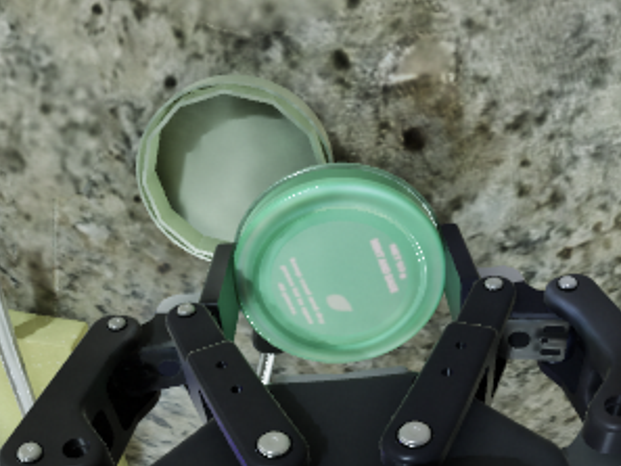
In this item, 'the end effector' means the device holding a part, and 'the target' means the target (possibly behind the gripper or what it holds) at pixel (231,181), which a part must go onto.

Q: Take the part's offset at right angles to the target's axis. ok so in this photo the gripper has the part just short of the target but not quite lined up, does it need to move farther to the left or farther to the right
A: farther to the left

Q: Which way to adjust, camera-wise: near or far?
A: Near.

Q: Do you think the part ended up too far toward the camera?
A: No
